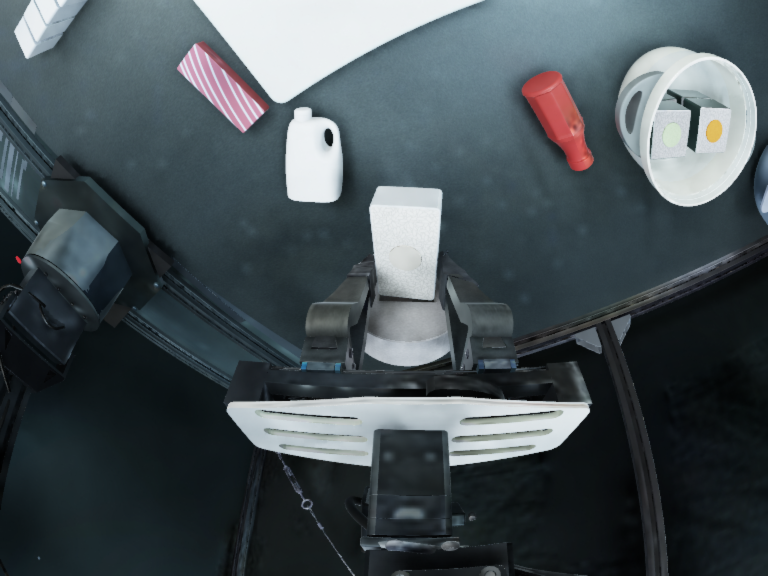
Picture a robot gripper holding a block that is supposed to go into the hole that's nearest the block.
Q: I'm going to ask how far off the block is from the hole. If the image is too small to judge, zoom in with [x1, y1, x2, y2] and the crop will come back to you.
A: [330, 180, 490, 340]
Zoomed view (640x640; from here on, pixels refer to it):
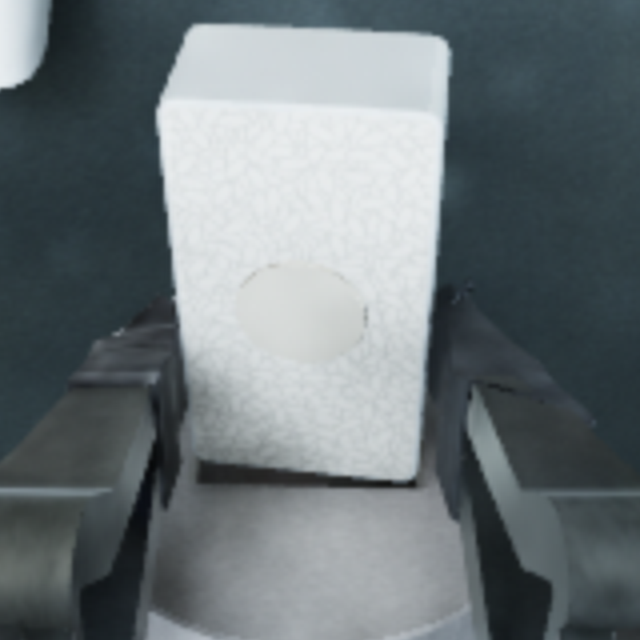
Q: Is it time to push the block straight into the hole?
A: No. Turn the block 7 deg counterclockwise, as seen from its back end. Then guide it straight in.
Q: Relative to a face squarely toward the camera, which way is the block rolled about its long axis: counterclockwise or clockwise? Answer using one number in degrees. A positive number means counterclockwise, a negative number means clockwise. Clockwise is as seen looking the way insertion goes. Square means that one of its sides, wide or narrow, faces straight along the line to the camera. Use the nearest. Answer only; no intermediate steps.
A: -7
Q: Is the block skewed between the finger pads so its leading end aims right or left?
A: Right
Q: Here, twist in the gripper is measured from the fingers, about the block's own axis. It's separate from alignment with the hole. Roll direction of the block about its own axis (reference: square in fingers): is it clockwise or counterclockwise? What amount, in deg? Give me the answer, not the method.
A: 8 deg clockwise
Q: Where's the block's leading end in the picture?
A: (311, 427)
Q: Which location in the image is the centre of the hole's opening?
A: (308, 435)
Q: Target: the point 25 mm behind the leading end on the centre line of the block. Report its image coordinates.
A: (312, 316)
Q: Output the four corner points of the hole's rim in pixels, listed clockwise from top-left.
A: (197, 384), (421, 389), (426, 489), (187, 483)
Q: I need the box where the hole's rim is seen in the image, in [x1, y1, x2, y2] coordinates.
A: [187, 384, 426, 489]
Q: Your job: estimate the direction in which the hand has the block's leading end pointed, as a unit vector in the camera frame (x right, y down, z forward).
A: [0.05, 0.68, 0.73]
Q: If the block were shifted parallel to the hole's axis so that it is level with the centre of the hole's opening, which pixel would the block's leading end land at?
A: (311, 434)
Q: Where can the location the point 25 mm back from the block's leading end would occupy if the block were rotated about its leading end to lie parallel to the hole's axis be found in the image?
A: (314, 317)
